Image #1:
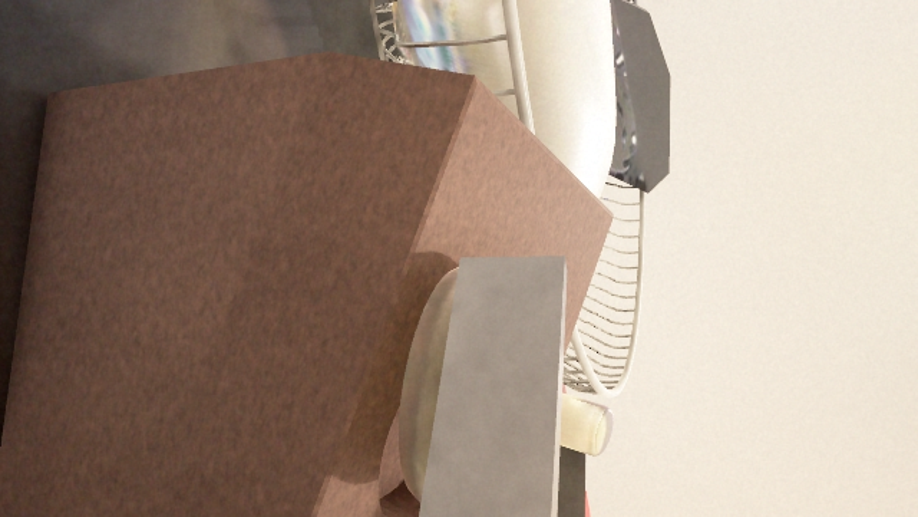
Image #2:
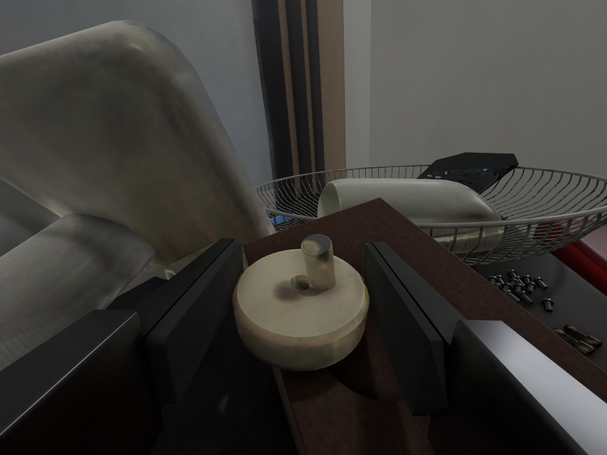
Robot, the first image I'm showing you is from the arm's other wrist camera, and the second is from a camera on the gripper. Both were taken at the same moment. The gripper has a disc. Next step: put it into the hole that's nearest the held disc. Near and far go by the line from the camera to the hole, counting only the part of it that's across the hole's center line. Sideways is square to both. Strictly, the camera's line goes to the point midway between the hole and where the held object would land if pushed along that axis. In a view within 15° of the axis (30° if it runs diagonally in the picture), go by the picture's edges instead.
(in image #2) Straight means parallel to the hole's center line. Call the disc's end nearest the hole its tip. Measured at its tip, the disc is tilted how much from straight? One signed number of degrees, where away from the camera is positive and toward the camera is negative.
-15.1°
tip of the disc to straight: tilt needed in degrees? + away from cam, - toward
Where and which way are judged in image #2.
+15.1°
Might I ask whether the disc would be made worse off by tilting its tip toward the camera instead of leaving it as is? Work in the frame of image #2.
Yes
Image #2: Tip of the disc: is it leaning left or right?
Left.
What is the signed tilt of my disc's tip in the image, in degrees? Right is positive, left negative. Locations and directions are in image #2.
-4.2°
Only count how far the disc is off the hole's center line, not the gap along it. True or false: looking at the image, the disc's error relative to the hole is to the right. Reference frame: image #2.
False
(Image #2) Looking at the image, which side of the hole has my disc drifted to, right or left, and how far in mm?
Left, 24.1 mm
